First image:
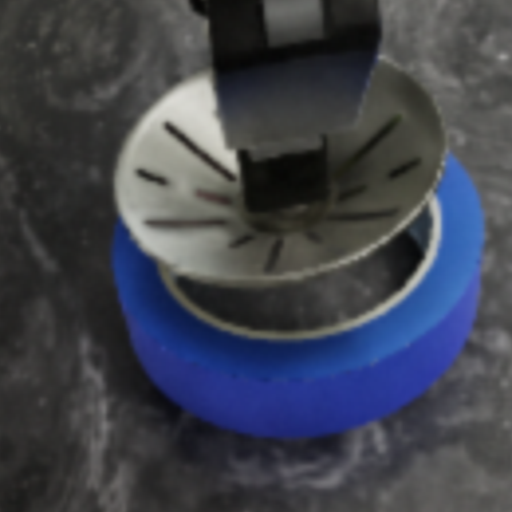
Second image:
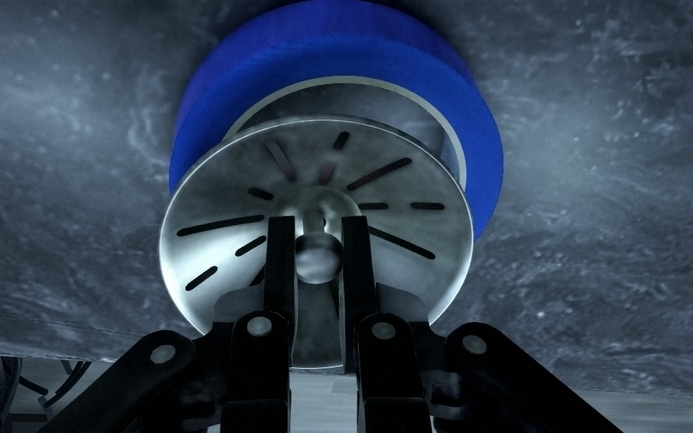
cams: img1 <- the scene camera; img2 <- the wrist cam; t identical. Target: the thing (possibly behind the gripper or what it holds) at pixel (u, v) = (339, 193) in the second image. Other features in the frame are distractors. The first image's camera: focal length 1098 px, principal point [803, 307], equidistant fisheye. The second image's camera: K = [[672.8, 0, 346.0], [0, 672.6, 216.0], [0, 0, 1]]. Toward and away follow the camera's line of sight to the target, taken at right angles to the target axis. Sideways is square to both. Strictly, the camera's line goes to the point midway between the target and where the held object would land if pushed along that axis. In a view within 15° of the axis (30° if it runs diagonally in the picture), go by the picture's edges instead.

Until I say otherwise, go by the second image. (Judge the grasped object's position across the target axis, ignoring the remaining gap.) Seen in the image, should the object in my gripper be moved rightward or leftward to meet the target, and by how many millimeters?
Rightward, 8.0 mm
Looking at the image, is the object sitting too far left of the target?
Yes
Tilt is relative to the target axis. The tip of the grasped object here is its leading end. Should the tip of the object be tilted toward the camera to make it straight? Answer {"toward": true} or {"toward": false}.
{"toward": true}
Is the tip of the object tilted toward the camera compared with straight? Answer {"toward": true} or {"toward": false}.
{"toward": false}
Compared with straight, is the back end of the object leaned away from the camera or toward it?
Toward the camera
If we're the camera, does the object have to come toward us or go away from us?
away from us
